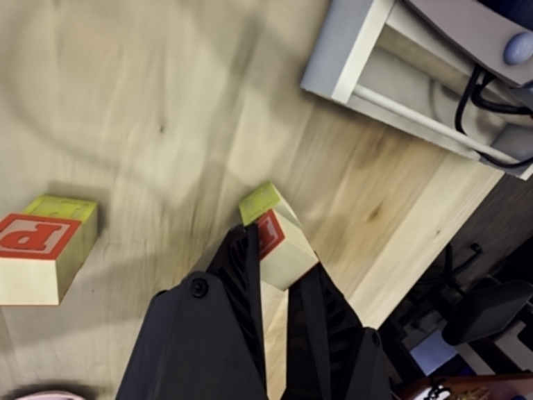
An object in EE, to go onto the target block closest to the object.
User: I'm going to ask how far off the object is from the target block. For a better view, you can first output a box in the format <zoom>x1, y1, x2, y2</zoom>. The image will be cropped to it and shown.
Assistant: <zoom>210, 170, 340, 300</zoom>
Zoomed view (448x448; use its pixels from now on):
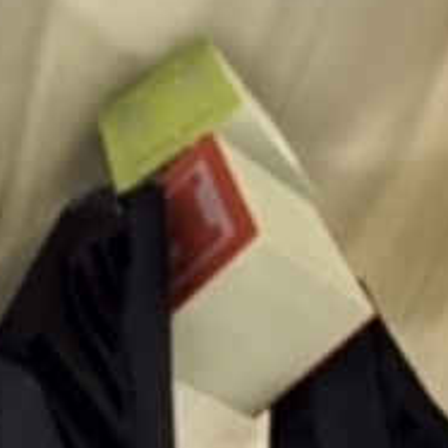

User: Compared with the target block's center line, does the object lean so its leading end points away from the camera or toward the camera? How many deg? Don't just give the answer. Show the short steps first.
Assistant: If it were straight, the object would be seen about 42° from end-on
It's seen about 41° from end-on
Its back end leans 42 - 41 = 1° toward the camera, so its leading end points away from the camera
Final answer: Away, 1°

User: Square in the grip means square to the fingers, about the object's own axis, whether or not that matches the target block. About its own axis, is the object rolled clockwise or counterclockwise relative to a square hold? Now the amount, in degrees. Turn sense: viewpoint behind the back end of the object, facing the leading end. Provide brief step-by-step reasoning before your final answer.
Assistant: Across its leading end, its midline runs from (160, 271) to (266, 170)
Square in the fingers, that would run from (167, 275) to (258, 166)
So it's rolled about 8° clockwise
Final answer: Clockwise, 8°

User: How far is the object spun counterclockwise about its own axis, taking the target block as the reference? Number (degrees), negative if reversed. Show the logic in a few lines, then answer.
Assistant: Across its leading end, its midline runs from (160, 271) to (266, 170)
Matched to the target block, that would run from (150, 264) to (274, 178)
So it's rolled about 11° counterclockwise
Final answer: 11

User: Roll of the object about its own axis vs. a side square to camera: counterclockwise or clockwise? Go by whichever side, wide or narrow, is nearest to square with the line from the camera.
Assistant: Counterclockwise
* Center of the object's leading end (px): (212, 222)
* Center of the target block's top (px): (223, 196)
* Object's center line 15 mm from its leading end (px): (232, 275)
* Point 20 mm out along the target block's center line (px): (254, 265)
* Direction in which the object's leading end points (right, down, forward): [-0.22, -0.49, 0.84]
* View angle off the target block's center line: 41°
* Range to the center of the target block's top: 16.1 cm

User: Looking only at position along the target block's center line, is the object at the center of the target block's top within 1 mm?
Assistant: No
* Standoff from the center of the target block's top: 6.0 mm
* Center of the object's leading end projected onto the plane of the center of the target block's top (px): (204, 202)
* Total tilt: 1°
